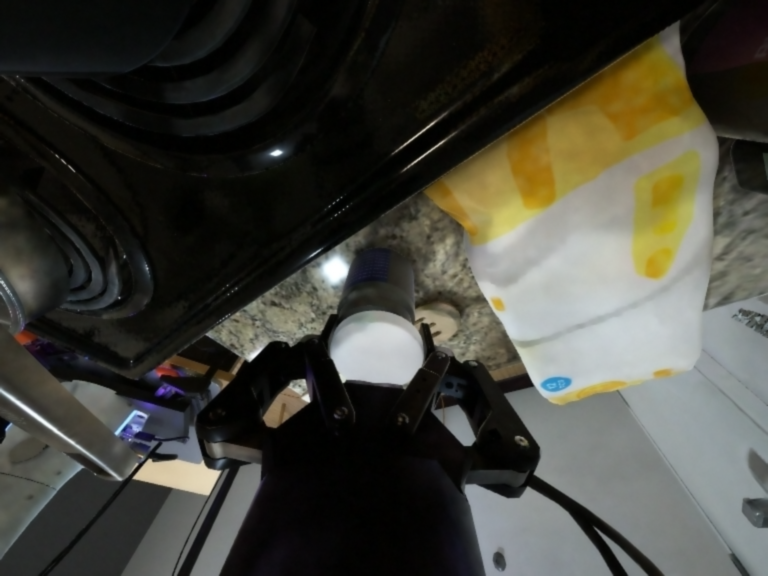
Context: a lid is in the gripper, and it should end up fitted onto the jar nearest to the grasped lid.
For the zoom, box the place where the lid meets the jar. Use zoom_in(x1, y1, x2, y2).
zoom_in(300, 270, 450, 420)
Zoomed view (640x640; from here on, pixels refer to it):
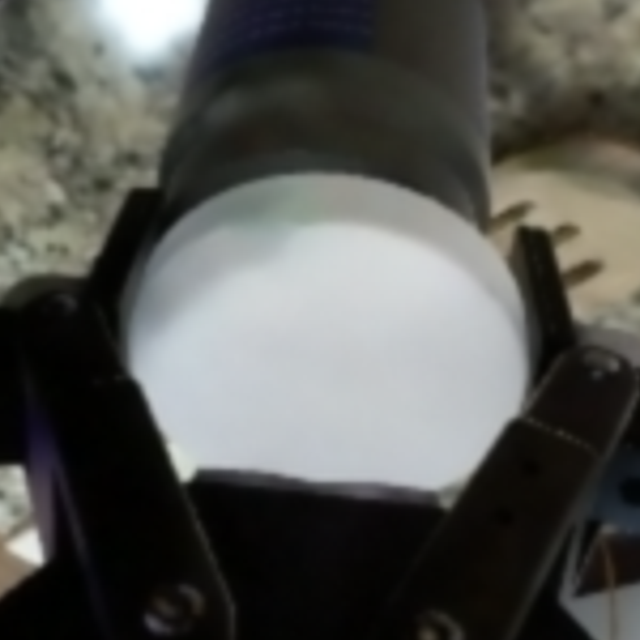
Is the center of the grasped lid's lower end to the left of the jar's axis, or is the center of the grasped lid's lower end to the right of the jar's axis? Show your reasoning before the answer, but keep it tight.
Leading end at (330, 328), jar at (313, 274)
Gap along the axis ≈ 11.3 mm
Pushed straight on, it lands at (337, 277)
Its miss has a component of 23.6 px right
Scale that way ≈ 5.62 px/mm
Offset = 23.6 / 5.62 = 4.2 mm
Final answer: right
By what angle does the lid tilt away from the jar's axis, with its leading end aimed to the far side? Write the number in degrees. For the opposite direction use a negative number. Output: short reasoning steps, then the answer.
Leading end at (330, 328)
10 mm back along its center line: (325, 373)
If it were straight, that would be at (324, 378)
The difference has a component of 4.7 px to the near side
At about 3.76 px/mm, that's 4.7 / 3.76 = 1.3 mm
Its back end leans asin(1.3 / 10) = 7° that way, so its leading end points to the far side
Final answer: 7
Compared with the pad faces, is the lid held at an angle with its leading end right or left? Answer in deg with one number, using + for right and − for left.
1
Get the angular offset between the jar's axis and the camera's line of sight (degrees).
49 degrees
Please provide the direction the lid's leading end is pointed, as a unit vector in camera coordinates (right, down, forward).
[0.06, -0.51, 0.86]
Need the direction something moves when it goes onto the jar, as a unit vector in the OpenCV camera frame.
[0.08, -0.61, 0.79]
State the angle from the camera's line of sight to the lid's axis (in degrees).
45 degrees
